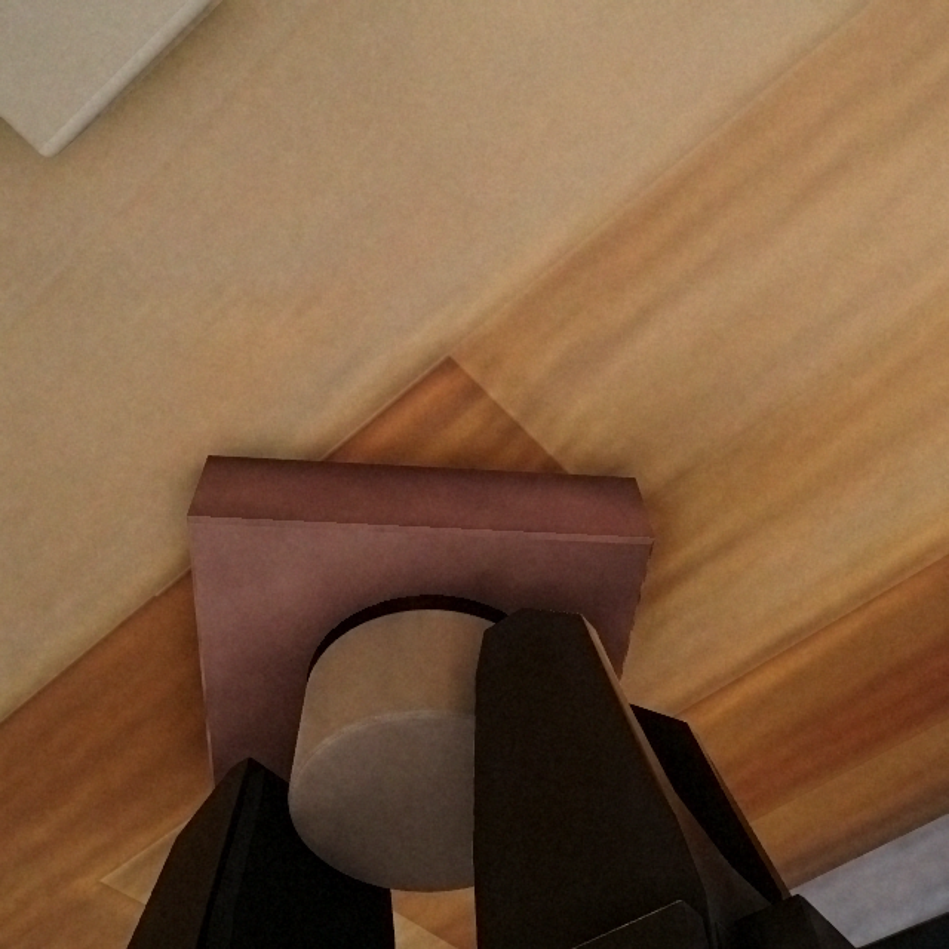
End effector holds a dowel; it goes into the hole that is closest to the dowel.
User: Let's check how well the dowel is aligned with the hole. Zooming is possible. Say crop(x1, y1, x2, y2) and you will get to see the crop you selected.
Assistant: crop(210, 499, 660, 949)
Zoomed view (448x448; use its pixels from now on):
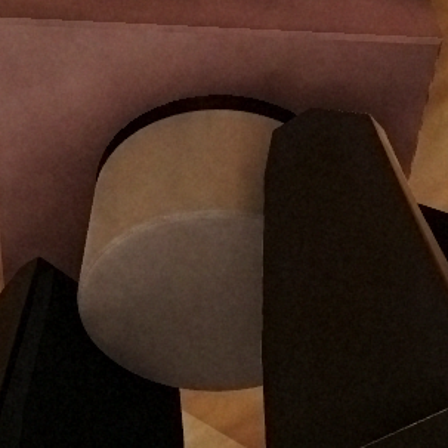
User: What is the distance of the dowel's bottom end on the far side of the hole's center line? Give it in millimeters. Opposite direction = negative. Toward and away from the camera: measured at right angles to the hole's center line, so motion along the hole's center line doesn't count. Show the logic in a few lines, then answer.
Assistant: Leading end at (219, 200), hole at (218, 187)
Gap along the axis ≈ 3.4 mm
Pushed straight in, it lands at (218, 177)
Its miss has a component of 10.1 px toward the camera
Scale that way ≈ 6.3 px/mm
Offset = 10.1 / 6.3 = 1.6 mm
=> -1.6
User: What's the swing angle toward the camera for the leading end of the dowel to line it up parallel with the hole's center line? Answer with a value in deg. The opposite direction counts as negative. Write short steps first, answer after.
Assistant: If it were straight, the dowel would be seen about 47° from end-on
It's seen about 46° from end-on
Its back end leans 47 - 46 = 1° toward the camera, so its leading end points away from the camera
=> 1
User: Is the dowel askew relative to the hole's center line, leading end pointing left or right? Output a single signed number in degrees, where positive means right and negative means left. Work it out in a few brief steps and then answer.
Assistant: Leading end at (219, 200)
10 mm back along its center line: (217, 273)
If it were straight, that would be at (219, 274)
The difference has a component of 2.1 px left
At about 9.89 px/mm, that's 2.1 / 9.89 = 0.2 mm
Its back end leans asin(0.2 / 10) = 1° that way, so its leading end points right
=> 1
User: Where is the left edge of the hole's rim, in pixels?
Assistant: (96, 189)
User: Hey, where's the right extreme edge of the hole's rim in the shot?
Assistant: (339, 186)
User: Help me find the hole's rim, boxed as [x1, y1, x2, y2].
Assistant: [95, 95, 338, 268]
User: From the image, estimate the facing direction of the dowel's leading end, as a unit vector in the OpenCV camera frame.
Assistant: [-0.02, -0.54, 0.84]
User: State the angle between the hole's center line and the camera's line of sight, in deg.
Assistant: 46 degrees
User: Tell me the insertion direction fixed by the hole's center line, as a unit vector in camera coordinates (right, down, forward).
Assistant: [-0.04, -0.55, 0.83]
